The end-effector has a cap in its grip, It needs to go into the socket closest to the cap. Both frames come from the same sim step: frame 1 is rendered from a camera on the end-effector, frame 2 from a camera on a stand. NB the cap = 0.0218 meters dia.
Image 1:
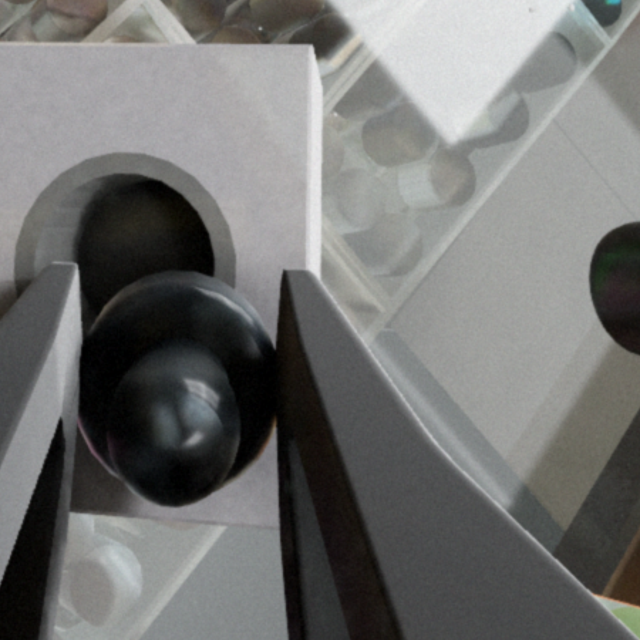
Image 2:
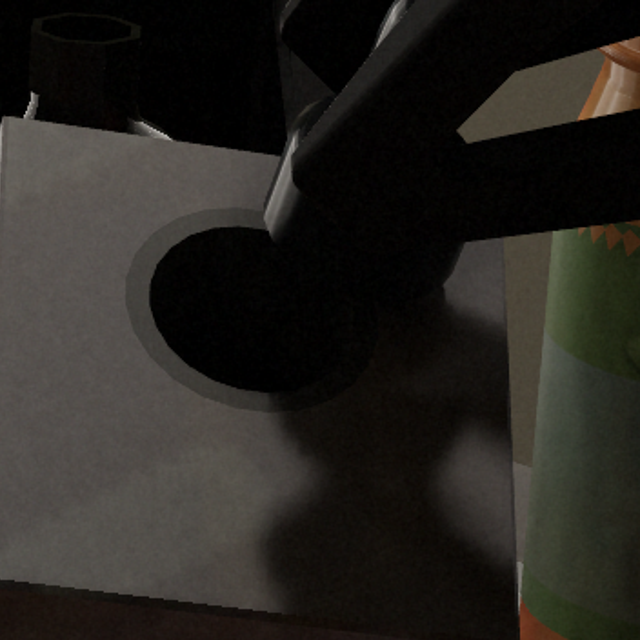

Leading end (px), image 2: (358, 237)
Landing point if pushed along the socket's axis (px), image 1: (185, 361)
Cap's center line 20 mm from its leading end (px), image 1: (175, 408)
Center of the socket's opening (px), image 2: (252, 308)
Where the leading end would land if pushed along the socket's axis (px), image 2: (348, 263)
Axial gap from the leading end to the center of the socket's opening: 0.47 cm
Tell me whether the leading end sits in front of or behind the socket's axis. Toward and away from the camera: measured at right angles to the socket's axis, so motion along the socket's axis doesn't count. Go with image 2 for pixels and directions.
Behind
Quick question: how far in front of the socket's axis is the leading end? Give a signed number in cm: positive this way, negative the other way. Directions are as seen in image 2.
-1.07
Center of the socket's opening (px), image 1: (123, 266)
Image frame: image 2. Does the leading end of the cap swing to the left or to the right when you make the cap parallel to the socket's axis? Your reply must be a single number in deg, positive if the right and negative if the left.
+1.2
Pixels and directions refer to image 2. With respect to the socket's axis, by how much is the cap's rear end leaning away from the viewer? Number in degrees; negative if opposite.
+9.0
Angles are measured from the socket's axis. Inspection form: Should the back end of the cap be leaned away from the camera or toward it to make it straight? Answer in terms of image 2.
The back end should be leaned 9.0° toward the camera.
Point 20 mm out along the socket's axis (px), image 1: (82, 273)
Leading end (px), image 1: (178, 366)
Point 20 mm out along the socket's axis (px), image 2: (292, 191)
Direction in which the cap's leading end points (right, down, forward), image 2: [-0.31, 0.69, 0.66]
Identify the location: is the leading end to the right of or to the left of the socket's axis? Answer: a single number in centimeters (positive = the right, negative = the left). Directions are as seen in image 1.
+0.77
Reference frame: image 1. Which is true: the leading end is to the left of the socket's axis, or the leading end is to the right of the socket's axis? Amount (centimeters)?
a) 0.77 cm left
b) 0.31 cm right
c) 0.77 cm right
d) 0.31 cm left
c
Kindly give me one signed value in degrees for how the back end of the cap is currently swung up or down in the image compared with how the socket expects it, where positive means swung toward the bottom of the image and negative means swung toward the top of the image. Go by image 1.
+3.8°
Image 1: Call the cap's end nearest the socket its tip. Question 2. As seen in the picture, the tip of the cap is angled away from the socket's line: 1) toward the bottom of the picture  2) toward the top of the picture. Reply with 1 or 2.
2
